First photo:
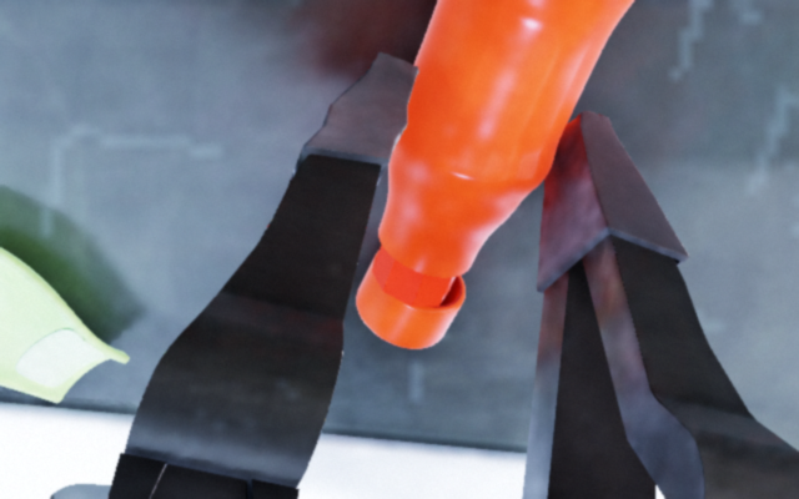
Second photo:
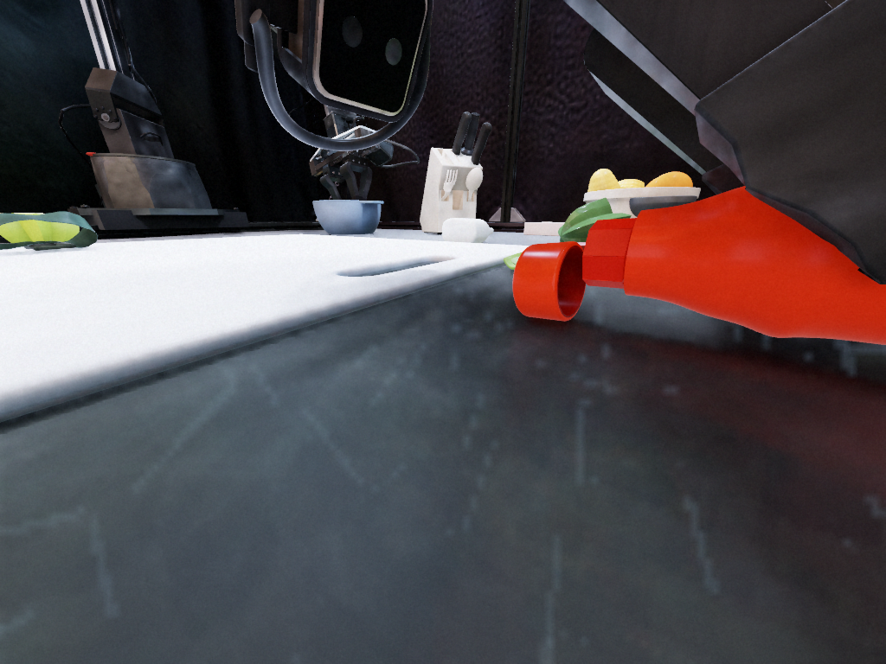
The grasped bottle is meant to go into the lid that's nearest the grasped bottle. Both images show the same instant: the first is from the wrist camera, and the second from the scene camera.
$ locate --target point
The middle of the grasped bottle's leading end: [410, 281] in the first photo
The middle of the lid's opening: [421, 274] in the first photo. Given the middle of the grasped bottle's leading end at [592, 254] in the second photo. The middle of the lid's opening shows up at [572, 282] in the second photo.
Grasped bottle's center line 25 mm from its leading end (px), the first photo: [455, 176]
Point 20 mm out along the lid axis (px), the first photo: [461, 200]
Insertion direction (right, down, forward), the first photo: [-0.37, 0.72, 0.58]
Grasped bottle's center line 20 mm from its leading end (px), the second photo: [697, 254]
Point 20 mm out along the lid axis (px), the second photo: [671, 285]
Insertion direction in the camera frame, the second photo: [-0.70, -0.15, 0.70]
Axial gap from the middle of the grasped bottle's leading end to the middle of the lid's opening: 3.0 mm
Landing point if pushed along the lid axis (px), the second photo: [580, 254]
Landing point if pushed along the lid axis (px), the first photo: [404, 291]
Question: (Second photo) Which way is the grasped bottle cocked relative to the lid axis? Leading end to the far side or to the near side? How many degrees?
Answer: 4° to the near side
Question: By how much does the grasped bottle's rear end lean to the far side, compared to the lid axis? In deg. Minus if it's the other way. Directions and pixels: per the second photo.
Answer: 4
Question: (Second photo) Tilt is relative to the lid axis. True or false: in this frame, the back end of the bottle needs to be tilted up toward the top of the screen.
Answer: True
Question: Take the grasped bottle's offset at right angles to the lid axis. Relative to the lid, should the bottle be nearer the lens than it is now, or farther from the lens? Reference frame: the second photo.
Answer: Nearer
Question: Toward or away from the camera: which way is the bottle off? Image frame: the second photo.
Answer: Away from the camera
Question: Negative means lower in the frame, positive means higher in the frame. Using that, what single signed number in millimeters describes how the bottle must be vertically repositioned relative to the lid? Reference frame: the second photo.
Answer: -7.0 mm
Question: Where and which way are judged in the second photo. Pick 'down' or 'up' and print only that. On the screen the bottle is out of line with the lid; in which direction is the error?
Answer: up
